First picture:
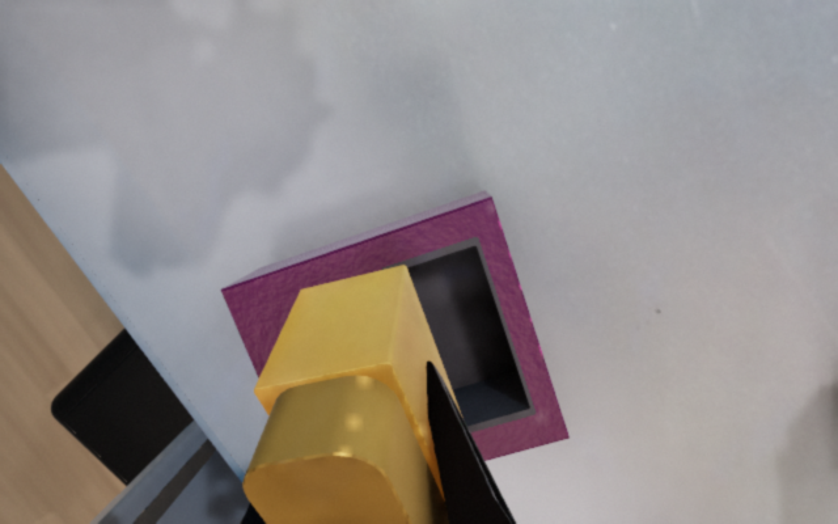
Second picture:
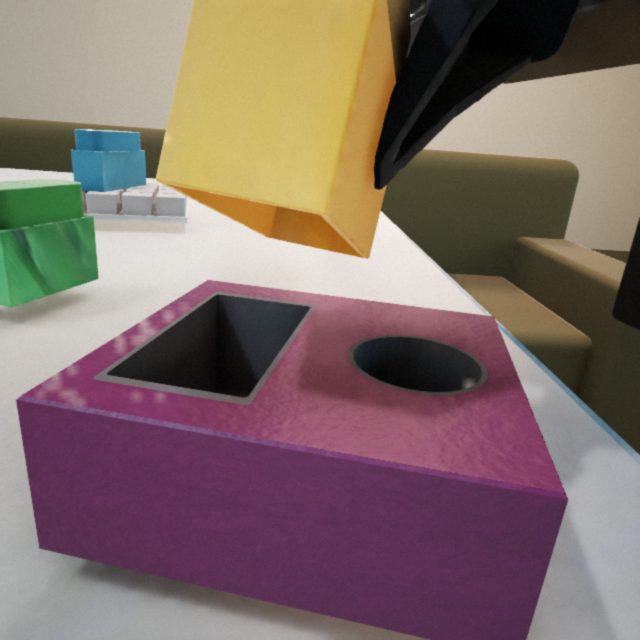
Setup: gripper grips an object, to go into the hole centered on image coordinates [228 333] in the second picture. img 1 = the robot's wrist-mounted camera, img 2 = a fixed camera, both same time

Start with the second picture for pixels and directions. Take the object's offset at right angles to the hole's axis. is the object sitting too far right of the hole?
yes
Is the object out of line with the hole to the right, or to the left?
right
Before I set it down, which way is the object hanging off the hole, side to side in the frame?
Right
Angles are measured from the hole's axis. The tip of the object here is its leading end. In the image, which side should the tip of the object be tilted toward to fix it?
Right
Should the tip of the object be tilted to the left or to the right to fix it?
The tip should be tilted to the right.
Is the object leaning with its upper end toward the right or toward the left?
Its upper end is leaning toward the right.
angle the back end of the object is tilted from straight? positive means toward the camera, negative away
-15.7°
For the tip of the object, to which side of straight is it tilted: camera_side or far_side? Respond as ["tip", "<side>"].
["tip", "camera_side"]
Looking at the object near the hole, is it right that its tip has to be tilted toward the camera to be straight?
No
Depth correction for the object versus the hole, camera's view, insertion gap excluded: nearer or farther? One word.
farther
